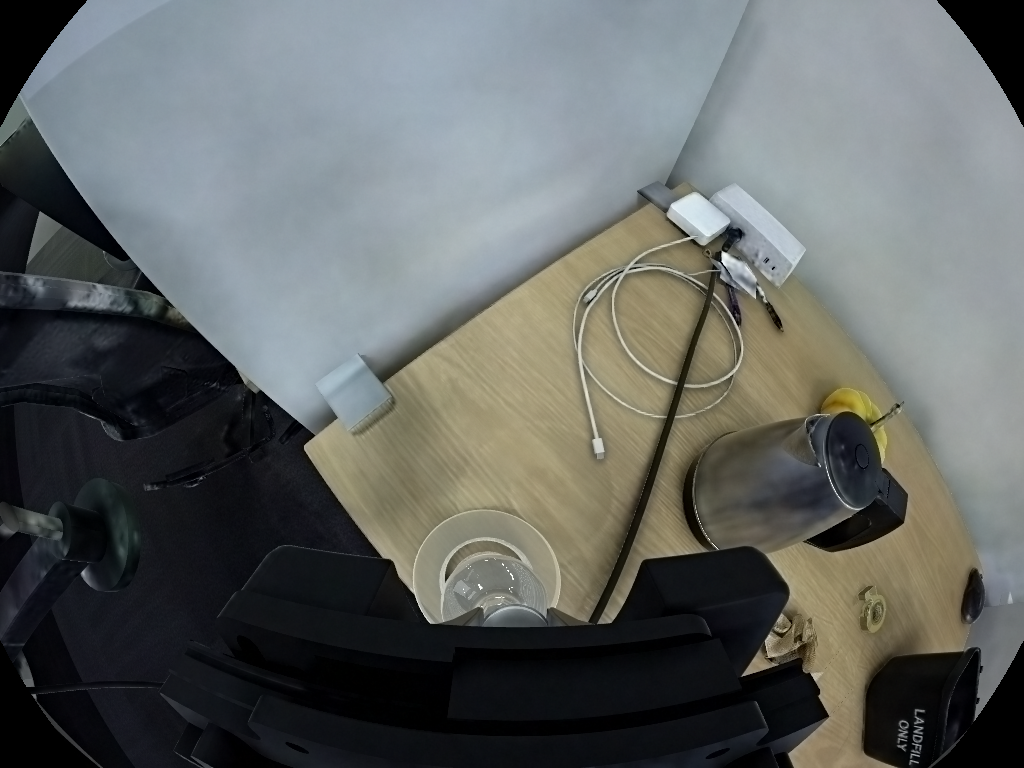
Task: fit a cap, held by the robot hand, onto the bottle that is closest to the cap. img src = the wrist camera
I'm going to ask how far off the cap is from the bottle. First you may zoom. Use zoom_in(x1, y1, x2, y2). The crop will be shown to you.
zoom_in(460, 580, 580, 700)
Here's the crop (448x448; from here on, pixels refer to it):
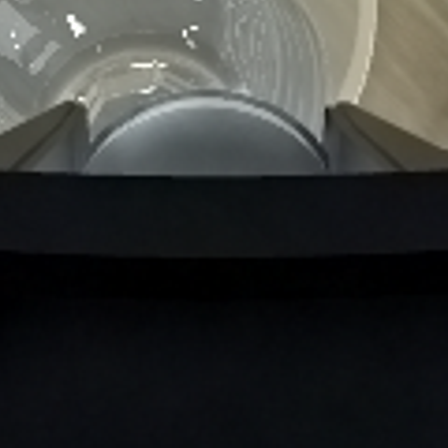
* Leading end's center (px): [205, 219]
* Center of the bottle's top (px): [152, 156]
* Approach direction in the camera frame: [-0.10, 0.39, 0.91]
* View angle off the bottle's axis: 12 deg
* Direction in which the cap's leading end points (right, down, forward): [0.01, 0.48, 0.88]
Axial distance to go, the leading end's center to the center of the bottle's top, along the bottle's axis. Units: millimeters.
Unclear when looking along the axis: roughly 24 to 45 mm. A look from the side would help.
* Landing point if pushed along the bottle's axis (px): [176, 158]
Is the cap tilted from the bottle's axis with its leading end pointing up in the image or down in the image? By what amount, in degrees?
Down, 5 deg
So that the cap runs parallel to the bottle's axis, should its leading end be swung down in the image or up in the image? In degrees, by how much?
Up, 5 deg
